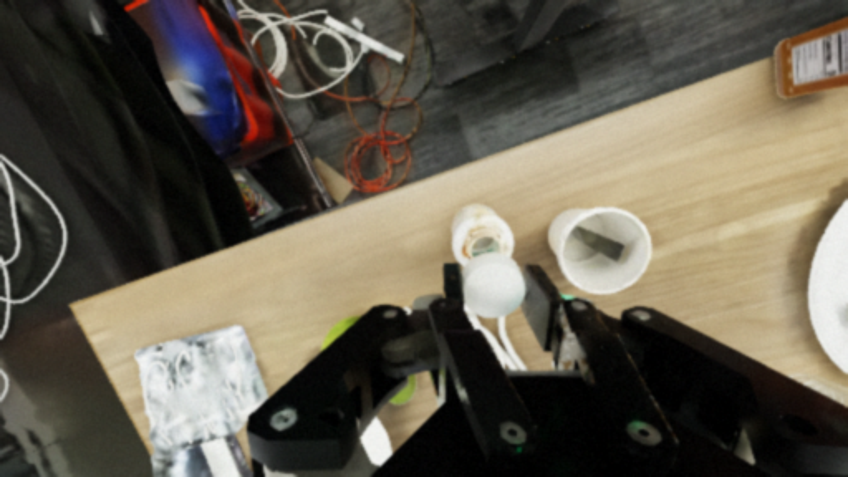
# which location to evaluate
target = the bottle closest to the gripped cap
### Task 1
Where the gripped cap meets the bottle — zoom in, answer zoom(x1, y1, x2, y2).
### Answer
zoom(410, 170, 580, 340)
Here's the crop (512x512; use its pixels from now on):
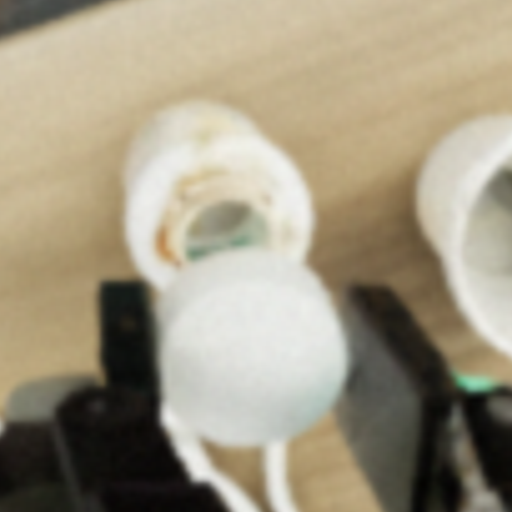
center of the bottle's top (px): x=228, y=245
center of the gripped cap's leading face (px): x=241, y=330
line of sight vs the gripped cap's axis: 30°
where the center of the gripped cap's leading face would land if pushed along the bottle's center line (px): x=206, y=226
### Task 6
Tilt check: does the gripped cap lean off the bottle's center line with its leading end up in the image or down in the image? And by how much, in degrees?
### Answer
up, 11°
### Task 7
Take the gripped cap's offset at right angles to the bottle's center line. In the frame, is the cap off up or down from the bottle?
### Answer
up
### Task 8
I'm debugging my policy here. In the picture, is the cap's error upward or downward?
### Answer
Upward
